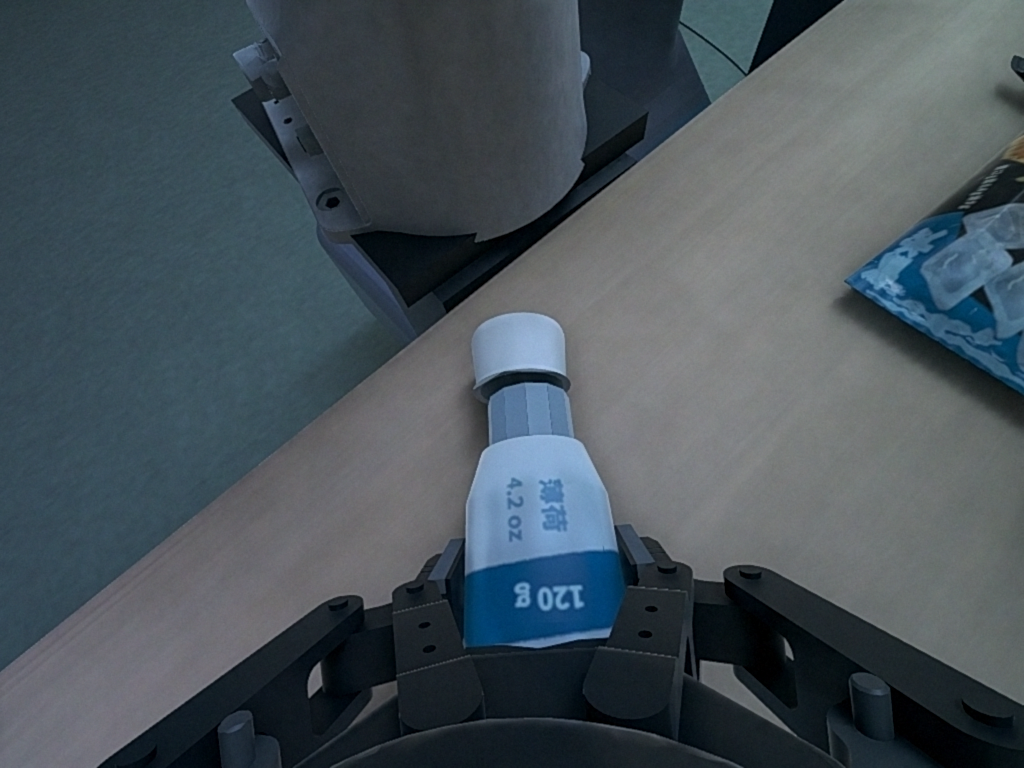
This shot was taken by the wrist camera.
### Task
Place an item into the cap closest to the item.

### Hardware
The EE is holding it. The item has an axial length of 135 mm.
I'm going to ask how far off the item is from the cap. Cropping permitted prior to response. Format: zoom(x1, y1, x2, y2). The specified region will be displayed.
zoom(330, 370, 690, 730)
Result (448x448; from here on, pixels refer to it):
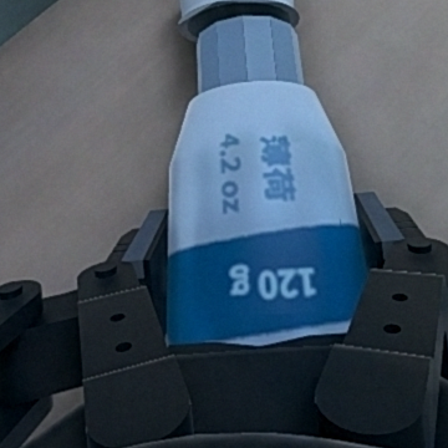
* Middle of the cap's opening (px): (238, 24)
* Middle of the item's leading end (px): (246, 40)
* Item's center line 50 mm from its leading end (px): (260, 197)
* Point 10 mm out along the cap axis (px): (241, 53)

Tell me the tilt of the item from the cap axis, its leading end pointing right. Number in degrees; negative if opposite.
0

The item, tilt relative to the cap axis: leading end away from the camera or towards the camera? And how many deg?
Away, 6 degrees
